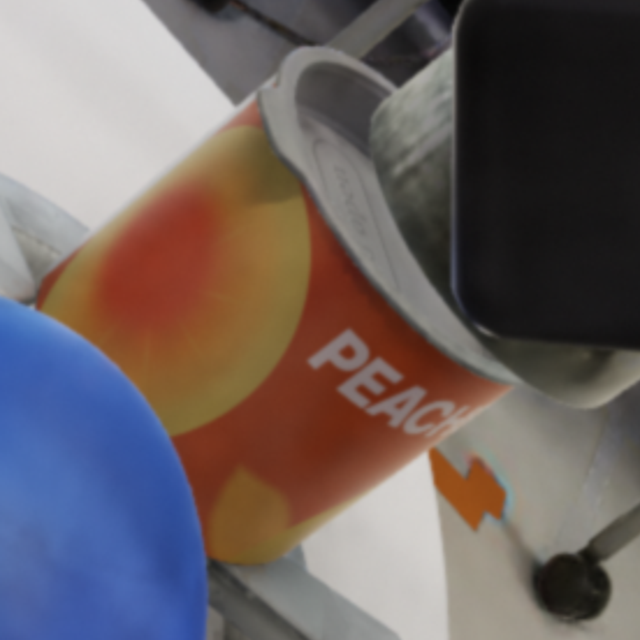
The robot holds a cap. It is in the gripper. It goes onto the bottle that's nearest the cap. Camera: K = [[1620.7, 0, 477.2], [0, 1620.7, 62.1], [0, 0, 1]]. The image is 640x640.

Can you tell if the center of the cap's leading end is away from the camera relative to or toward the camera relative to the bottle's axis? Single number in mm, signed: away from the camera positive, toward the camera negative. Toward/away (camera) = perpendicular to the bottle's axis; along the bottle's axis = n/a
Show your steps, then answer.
Leading end at [493, 250], bottle at [119, 470]
Gap along the axis ≈ 30.9 mm
Pushed straight on, it lands at [178, 483]
Its miss has a component of 40.3 px away from the camera
Scale that way ≈ 8.05 px/mm
Offset = 40.3 / 8.05 = 5.0 mm
=> 5.0
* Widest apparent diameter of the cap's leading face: 374 px
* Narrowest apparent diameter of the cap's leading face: 133 px
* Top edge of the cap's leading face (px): [383, 102]
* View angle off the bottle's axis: 55°
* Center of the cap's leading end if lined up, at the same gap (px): [442, 225]
